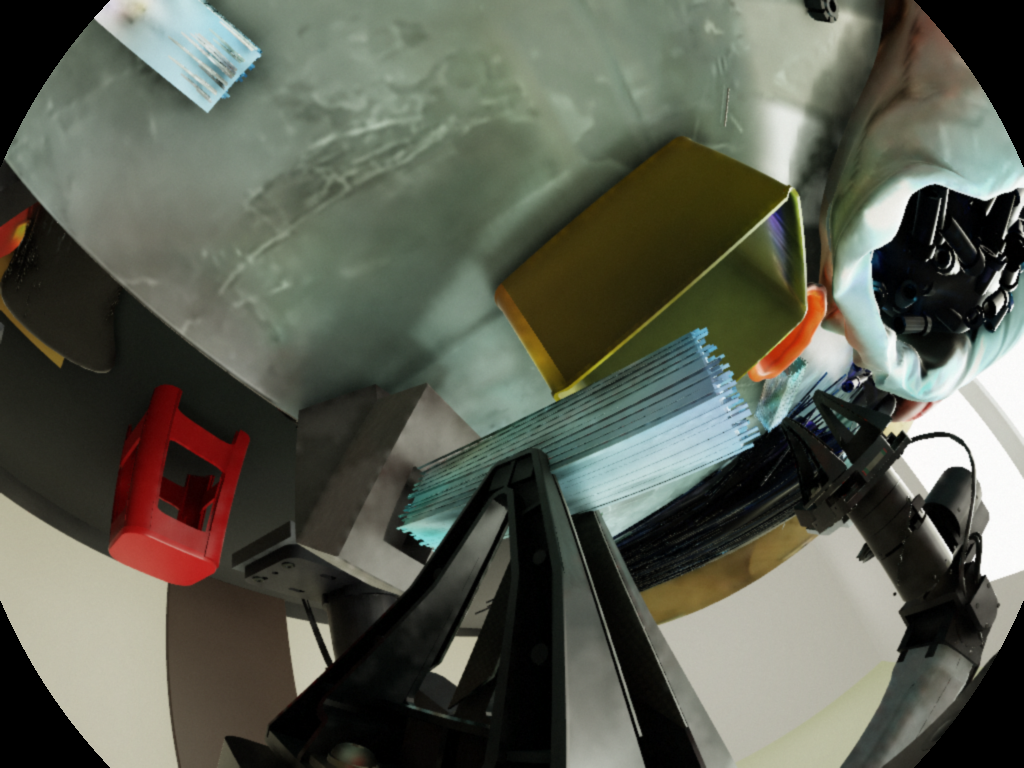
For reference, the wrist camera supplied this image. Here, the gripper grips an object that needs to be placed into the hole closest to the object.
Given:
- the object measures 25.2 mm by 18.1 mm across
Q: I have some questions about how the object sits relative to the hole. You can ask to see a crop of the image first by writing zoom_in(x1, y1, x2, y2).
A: zoom_in(220, 280, 700, 760)
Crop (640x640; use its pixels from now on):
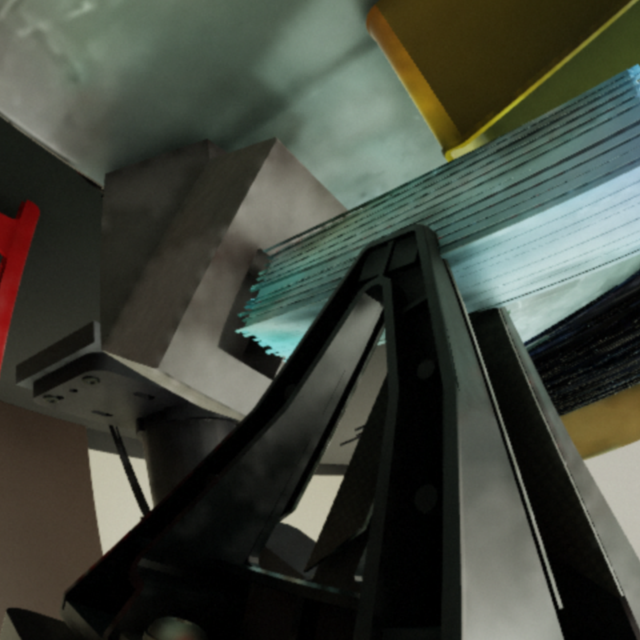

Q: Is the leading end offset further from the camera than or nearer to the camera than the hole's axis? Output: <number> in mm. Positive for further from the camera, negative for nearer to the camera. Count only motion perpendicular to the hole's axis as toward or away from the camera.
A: -0.8

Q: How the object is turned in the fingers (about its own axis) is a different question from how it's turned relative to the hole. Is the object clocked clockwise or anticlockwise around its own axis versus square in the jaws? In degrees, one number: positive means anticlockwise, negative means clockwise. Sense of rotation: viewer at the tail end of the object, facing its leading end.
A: -6

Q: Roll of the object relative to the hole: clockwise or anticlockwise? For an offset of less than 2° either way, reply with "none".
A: Clockwise

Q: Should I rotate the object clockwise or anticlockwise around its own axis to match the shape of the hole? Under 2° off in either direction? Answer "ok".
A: Anticlockwise

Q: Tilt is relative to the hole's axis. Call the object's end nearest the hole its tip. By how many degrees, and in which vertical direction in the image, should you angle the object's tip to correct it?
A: 14° up

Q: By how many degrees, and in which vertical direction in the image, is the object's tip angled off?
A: 14° down
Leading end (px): x=273, y=307
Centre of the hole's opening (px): x=265, y=315
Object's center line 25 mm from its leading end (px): x=344, y=281
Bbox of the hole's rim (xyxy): [212, 247, 310, 381]
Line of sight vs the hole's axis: 39°
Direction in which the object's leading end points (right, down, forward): [-0.75, 0.44, 0.49]
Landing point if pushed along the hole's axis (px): x=263, y=307
